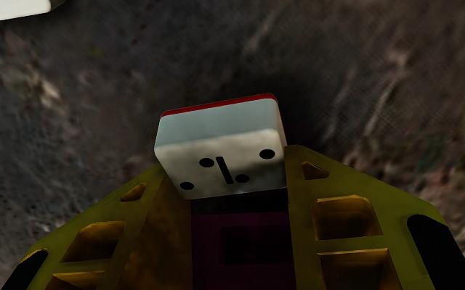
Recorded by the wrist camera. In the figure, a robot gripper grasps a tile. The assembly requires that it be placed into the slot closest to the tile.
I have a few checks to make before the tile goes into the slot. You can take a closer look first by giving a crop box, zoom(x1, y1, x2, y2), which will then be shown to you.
zoom(90, 20, 360, 290)
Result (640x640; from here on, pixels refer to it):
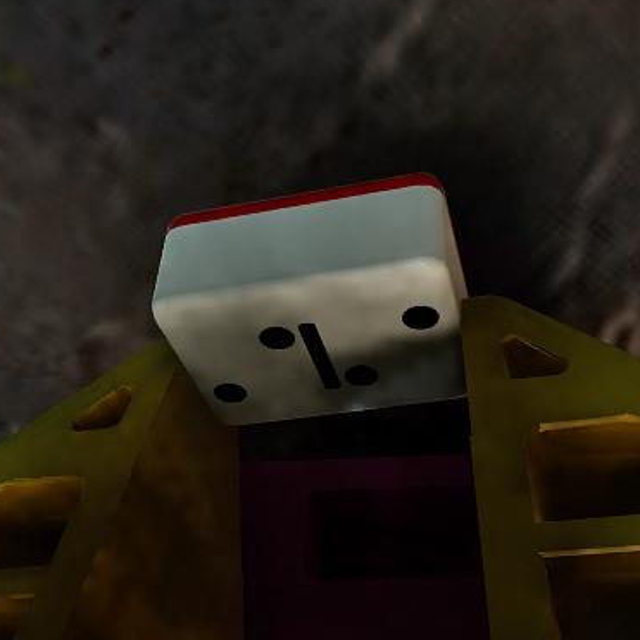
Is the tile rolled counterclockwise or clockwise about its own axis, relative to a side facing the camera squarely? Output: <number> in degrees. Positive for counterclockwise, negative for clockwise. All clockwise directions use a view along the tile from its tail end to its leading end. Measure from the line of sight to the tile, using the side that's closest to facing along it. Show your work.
Across its leading end, its midline runs from [228, 384] to [474, 351]
Square to the camera, that would run from [230, 416] to [464, 319]
So it's rolled about 19° clockwise
Answer: -19
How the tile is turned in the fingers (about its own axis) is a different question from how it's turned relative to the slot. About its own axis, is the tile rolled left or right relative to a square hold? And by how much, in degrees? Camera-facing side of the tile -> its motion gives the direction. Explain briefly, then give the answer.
Across its leading end, its midline runs from [228, 384] to [474, 351]
Square in the fingers, that would run from [228, 383] to [474, 352]
So it's rolled about 0°
Answer: 0°
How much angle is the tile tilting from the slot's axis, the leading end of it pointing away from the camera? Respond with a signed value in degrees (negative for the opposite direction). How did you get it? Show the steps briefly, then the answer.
If it were straight, the tile would be seen about 40° from end-on
It's seen about 39° from end-on
Its tail end leans 40 - 39 = 1° toward the camera, so its leading end points away from the camera
Answer: 1
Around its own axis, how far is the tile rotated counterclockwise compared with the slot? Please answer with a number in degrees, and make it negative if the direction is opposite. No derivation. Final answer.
0
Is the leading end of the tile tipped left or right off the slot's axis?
right
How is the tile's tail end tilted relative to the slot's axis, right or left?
left
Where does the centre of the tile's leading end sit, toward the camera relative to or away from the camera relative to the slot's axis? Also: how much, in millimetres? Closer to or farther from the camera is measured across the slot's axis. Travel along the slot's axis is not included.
away, 0.8 mm
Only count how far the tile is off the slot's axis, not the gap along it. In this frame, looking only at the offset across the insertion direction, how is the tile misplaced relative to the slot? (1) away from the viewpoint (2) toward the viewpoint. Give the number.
1
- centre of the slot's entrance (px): [409, 530]
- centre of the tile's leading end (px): [348, 368]
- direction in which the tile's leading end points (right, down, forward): [0.25, 0.64, 0.72]
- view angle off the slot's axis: 30°
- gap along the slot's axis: 36.3 mm
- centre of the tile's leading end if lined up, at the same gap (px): [385, 367]
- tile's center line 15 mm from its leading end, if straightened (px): [329, 274]
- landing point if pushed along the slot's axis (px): [379, 530]
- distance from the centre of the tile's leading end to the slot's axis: 4.2 mm
